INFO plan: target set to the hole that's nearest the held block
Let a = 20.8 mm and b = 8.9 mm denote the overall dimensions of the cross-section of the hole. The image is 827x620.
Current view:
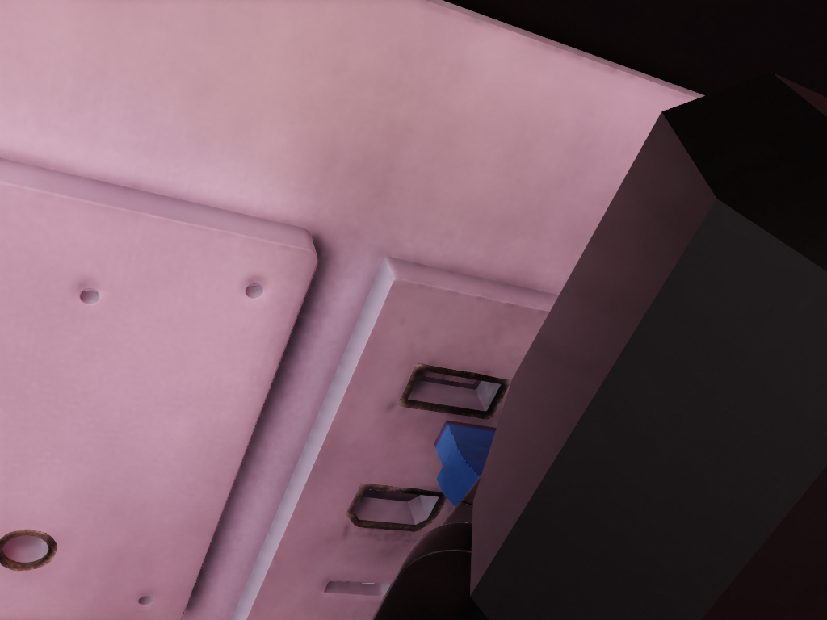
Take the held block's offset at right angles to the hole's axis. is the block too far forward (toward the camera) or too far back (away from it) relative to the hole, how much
too far forward, 2.0 mm
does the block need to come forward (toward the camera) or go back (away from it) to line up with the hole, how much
back, 2.0 mm
